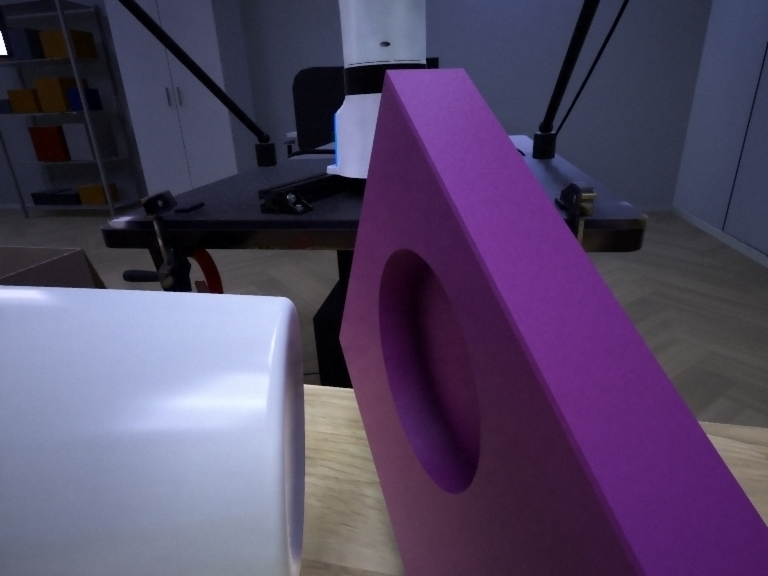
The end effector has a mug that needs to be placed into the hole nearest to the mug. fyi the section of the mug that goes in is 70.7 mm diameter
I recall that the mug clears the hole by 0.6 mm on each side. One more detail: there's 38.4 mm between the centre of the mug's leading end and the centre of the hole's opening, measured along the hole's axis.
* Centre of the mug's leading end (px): (299, 435)
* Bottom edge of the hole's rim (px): (449, 493)
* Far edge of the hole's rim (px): (387, 378)
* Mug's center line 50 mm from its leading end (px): (85, 447)
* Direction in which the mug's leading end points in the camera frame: [0.99, -0.03, 0.10]
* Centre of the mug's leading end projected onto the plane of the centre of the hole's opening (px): (439, 399)
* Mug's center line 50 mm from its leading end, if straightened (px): (68, 494)
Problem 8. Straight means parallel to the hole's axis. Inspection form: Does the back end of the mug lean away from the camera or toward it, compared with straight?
The back end leans 9° away from the camera.
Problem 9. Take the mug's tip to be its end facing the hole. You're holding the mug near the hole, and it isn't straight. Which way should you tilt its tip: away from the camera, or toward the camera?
away
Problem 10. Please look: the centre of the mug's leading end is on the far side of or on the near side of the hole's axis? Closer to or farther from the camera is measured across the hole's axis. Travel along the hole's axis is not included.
Near side
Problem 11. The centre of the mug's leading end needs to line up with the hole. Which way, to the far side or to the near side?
Far side
